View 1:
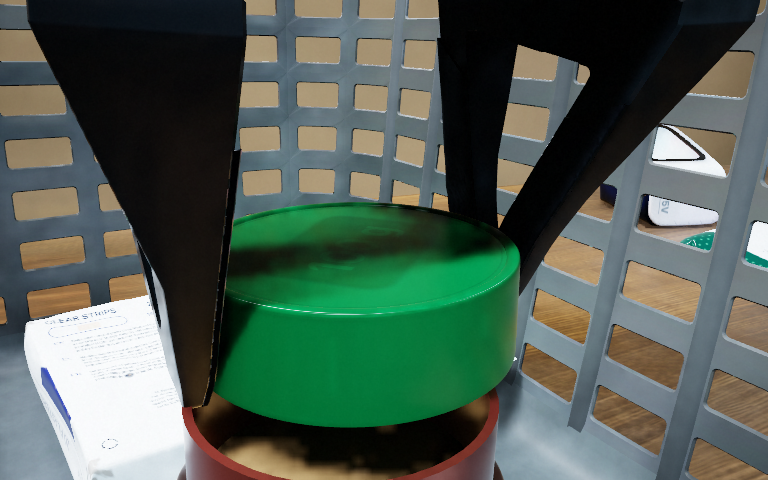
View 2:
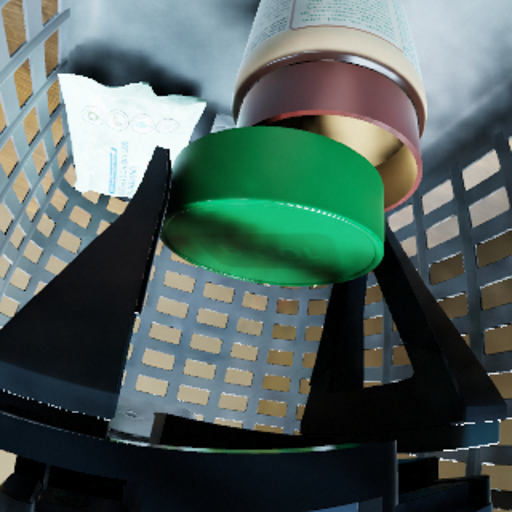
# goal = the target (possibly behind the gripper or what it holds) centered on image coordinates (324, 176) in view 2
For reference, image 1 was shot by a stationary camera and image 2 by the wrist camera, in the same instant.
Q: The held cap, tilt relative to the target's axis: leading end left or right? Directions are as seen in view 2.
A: left
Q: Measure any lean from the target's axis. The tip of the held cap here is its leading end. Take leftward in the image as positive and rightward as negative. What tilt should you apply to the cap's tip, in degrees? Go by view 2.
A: -2°
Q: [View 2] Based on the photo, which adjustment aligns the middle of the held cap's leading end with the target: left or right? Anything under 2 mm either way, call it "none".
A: right
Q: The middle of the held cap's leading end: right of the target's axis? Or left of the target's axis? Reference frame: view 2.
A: left
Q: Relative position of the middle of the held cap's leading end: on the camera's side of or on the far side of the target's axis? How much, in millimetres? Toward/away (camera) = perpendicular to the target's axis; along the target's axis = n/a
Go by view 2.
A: 7.8 mm to the far side
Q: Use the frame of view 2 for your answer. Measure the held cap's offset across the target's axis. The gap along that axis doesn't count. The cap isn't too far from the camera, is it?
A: Yes, it is.
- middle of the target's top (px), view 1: (343, 388)
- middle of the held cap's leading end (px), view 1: (355, 335)
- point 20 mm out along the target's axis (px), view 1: (344, 291)
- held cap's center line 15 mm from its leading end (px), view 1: (354, 269)
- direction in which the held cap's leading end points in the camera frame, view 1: [-0.01, 0.95, 0.32]
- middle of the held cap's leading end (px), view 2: (276, 194)
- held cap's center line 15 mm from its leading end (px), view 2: (270, 237)
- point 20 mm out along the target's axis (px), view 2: (319, 237)
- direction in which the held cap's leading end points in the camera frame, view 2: [0.15, -0.82, 0.55]
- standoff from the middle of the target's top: 3.6 mm
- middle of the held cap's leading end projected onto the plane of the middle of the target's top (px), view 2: (277, 184)
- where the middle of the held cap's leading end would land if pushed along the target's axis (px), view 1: (355, 350)
